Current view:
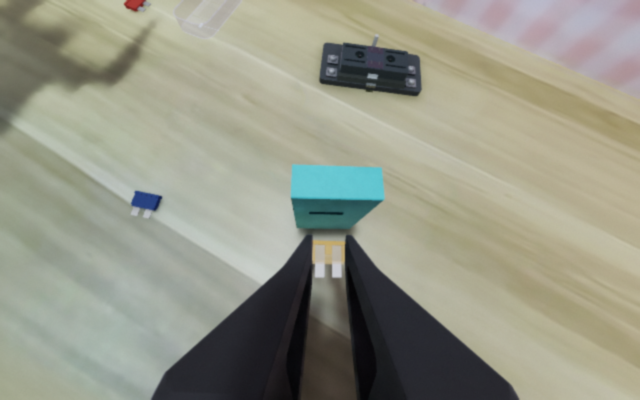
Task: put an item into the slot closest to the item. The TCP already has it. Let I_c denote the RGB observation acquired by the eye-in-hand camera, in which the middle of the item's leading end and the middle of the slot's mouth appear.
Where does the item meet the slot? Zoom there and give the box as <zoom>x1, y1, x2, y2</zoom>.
<zoom>280, 190, 390, 300</zoom>
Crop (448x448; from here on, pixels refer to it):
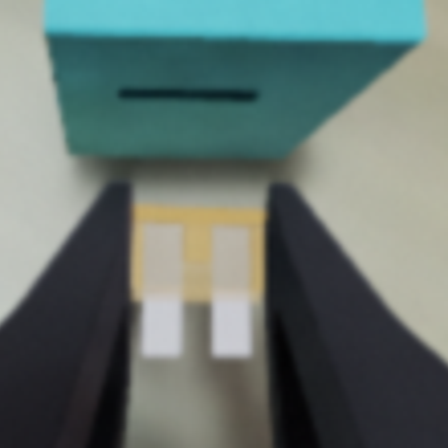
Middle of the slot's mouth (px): (189, 94)
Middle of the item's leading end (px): (197, 208)
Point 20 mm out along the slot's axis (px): (190, 246)
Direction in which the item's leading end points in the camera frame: [0.01, -0.96, 0.29]
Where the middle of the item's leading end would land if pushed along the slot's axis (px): (195, 94)
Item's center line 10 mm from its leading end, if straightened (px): (197, 288)
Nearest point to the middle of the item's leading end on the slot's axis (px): (190, 209)
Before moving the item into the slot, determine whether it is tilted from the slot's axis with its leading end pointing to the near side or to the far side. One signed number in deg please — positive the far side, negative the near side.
-0.8
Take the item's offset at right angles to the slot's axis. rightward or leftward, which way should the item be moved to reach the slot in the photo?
leftward
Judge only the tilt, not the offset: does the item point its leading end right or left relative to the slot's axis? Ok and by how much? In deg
0.7 degrees right
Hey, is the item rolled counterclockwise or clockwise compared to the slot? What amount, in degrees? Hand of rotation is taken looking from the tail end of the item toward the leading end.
9.4 degrees clockwise
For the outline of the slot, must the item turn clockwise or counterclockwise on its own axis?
Counterclockwise
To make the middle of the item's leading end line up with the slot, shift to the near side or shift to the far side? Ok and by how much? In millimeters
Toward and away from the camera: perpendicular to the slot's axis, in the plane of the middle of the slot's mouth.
Unclear from this view: probably between 6.0 mm to the near side and 4.0 mm to the far side. A closer look or another angle would help.
